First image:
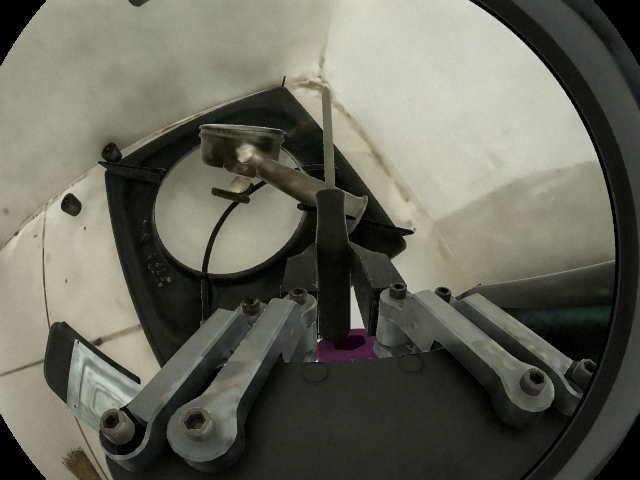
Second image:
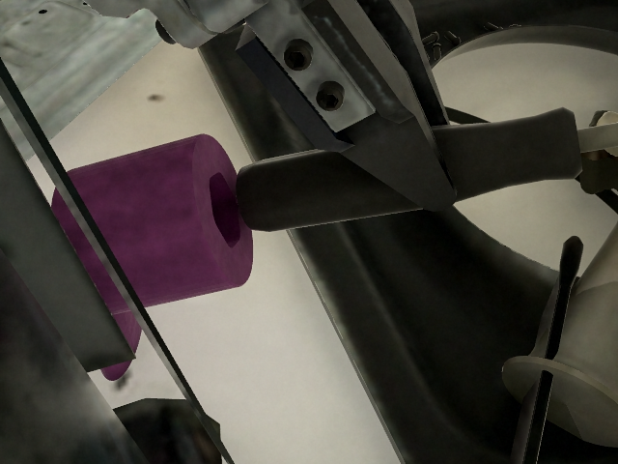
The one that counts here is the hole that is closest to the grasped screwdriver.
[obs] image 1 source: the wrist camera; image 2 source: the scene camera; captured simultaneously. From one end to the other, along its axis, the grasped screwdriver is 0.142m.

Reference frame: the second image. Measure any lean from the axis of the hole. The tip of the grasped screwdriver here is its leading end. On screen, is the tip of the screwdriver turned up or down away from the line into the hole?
up
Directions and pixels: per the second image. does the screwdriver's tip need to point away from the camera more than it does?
no
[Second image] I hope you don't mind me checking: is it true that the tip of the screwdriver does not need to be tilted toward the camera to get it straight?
No
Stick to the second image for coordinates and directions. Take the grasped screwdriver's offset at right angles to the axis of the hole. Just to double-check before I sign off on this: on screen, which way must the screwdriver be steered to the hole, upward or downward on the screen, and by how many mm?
Downward, 1 mm
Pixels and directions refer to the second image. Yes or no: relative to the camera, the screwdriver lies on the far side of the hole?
Yes
